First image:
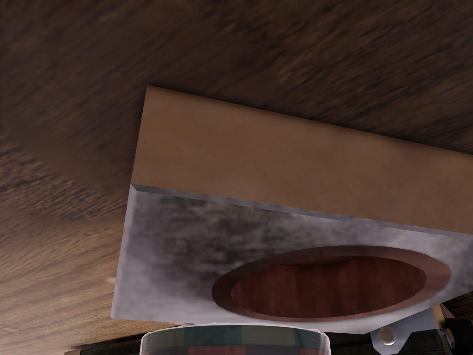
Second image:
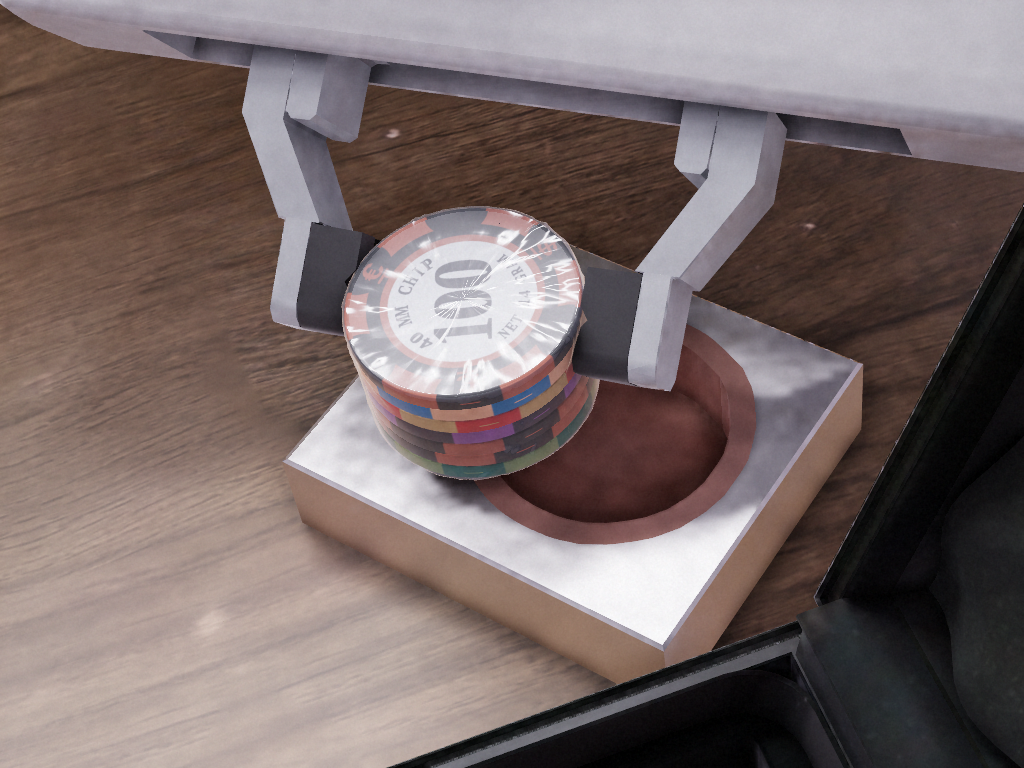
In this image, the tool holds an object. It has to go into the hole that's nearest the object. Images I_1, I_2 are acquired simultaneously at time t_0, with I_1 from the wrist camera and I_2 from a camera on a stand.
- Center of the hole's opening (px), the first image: (325, 293)
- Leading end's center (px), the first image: (235, 337)
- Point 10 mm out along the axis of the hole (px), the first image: (332, 339)
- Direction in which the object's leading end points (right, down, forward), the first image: [0.00, -0.86, 0.51]
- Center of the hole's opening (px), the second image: (607, 421)
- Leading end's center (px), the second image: (485, 384)
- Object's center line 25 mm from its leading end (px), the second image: (462, 297)
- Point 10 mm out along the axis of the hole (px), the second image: (603, 386)
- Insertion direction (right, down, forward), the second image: [0.11, 0.63, 0.77]
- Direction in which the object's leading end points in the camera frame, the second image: [0.14, 0.58, 0.80]
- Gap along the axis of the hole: 8.7 mm
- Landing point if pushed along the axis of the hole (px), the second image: (491, 414)
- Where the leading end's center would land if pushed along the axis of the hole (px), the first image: (235, 298)
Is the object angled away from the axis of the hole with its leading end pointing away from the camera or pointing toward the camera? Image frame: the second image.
Away
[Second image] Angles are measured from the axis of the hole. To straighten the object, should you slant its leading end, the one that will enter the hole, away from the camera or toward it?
toward
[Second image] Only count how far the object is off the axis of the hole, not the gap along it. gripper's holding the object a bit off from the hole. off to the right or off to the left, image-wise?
to the left
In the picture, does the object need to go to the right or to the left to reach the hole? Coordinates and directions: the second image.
It needs to go to the right.
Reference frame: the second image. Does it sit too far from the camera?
Yes.
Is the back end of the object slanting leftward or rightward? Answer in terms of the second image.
It slants leftward.
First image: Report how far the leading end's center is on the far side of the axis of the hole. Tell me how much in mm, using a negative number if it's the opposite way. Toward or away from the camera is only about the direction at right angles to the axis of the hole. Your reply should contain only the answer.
0.2
